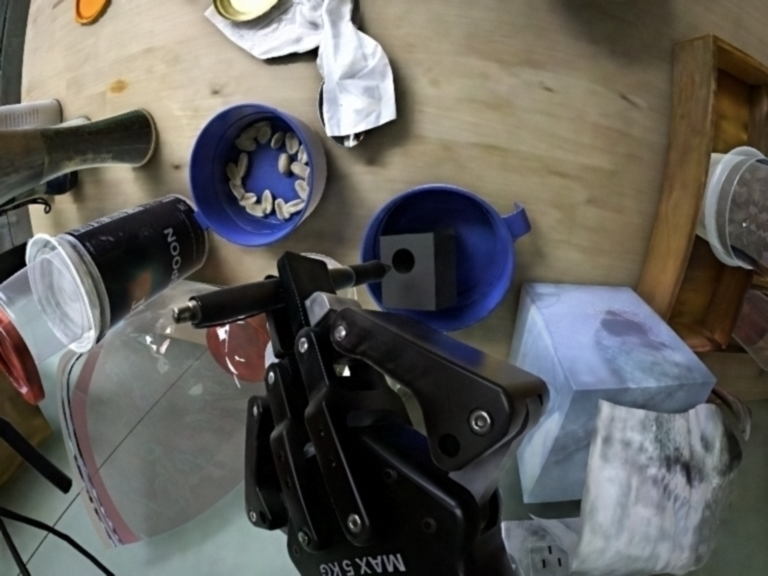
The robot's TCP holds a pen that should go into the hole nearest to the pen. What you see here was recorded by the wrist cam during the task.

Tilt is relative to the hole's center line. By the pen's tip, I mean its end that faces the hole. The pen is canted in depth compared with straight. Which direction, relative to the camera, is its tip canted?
Away from the camera
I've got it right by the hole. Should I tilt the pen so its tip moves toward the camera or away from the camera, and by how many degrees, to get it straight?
Tip toward the camera, 3°
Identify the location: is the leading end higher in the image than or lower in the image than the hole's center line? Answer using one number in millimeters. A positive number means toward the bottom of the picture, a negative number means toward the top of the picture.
4
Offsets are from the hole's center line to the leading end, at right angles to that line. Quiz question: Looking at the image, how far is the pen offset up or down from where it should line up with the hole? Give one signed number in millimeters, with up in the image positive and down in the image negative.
-4 mm
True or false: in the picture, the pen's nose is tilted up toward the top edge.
True
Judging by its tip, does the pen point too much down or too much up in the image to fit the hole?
up
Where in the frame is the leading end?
(389, 267)
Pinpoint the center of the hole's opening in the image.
(403, 261)
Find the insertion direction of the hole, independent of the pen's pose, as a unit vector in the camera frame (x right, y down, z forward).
[0.54, -0.09, 0.84]
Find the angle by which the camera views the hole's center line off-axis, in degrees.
30
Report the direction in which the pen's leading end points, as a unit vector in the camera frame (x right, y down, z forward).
[0.49, -0.15, 0.86]
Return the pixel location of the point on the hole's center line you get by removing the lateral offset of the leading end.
(388, 262)
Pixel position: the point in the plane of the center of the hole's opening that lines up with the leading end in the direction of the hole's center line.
(404, 266)
